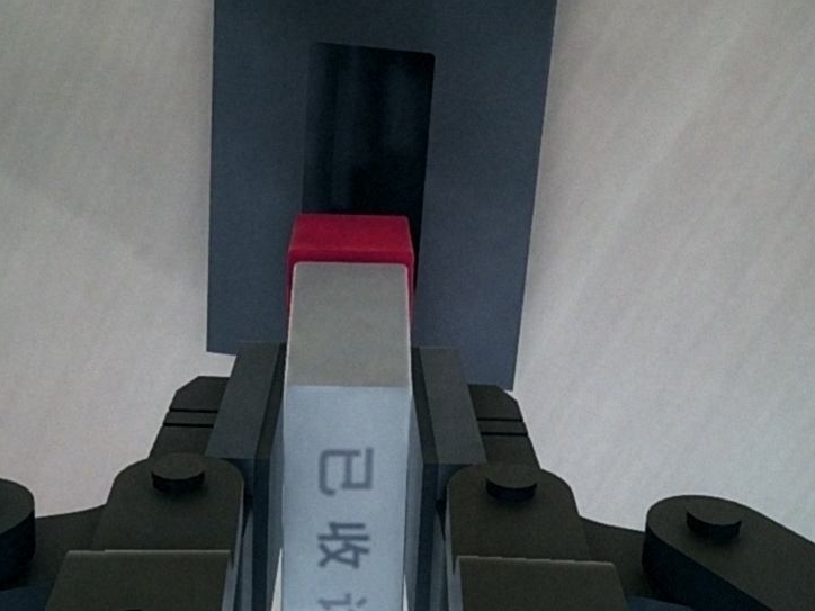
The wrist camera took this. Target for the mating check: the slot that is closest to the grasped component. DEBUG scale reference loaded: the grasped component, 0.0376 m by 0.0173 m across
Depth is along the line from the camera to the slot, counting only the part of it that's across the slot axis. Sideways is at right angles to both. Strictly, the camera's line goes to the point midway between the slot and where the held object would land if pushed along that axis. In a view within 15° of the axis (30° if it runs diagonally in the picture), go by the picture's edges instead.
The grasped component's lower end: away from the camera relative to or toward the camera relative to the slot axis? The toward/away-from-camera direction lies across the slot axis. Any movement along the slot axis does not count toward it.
away
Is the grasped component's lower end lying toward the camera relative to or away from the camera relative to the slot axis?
away
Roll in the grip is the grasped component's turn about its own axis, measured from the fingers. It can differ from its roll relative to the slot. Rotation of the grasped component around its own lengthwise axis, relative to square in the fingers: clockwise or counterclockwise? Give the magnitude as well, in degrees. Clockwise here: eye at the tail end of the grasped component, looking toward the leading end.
counterclockwise, 1°
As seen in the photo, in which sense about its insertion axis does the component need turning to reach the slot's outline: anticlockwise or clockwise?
clockwise
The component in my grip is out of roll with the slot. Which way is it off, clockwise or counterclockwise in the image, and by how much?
Counterclockwise, by 2°.
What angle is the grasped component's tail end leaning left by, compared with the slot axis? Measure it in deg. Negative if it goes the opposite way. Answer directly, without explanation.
-7
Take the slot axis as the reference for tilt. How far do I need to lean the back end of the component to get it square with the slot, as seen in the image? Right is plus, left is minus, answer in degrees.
-7°
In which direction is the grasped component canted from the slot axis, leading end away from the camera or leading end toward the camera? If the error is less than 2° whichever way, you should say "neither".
away
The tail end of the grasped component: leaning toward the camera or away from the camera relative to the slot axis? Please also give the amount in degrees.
toward, 9°
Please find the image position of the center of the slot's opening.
(364,171)
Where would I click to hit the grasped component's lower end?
(349,328)
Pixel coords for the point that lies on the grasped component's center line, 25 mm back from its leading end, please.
(347,390)
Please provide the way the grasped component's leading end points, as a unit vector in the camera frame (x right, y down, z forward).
[-0.05, -0.23, 0.97]
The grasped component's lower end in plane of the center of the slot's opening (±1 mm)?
no
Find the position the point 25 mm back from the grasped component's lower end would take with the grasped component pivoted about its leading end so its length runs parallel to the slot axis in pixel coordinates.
(315,402)
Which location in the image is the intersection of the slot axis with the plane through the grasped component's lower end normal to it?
(356,184)
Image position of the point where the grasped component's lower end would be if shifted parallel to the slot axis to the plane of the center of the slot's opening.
(356,311)
